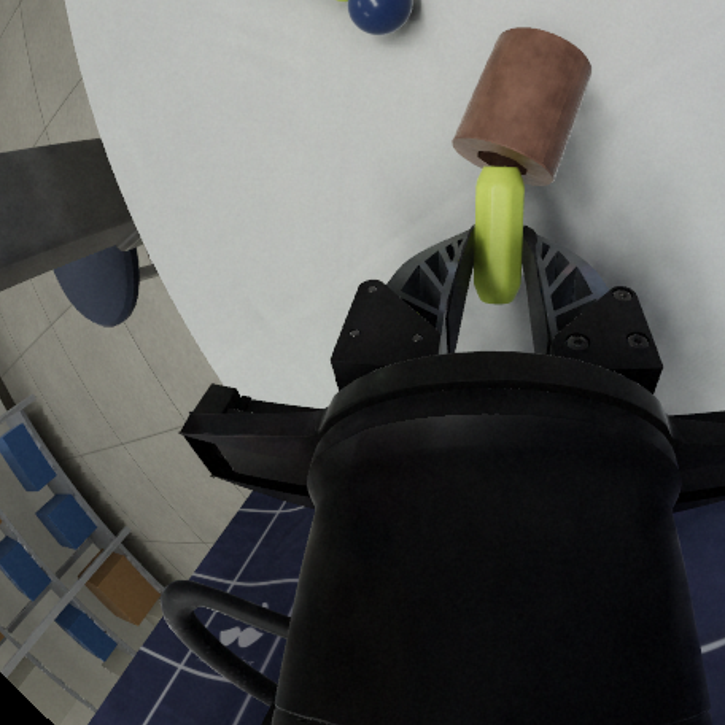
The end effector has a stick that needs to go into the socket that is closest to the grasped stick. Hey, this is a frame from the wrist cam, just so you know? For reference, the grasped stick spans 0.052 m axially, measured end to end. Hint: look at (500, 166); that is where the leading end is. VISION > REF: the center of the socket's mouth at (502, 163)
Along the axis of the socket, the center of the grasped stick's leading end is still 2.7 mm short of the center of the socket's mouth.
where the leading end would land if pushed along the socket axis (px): (503, 160)
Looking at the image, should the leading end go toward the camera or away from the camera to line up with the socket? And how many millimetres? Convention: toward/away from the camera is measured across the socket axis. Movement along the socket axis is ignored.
Can't tell exactly from this view: probably between 1.0 mm toward and 9.0 mm away. I'd look again from closer, or from another side.
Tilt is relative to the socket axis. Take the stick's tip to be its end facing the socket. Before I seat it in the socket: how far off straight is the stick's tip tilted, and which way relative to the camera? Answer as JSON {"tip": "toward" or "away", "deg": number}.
{"tip": "toward", "deg": 16}
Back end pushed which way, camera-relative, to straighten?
Toward the camera.
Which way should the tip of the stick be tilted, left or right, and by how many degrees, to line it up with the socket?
Right, 20 degrees
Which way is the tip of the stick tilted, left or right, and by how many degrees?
Left, 20 degrees
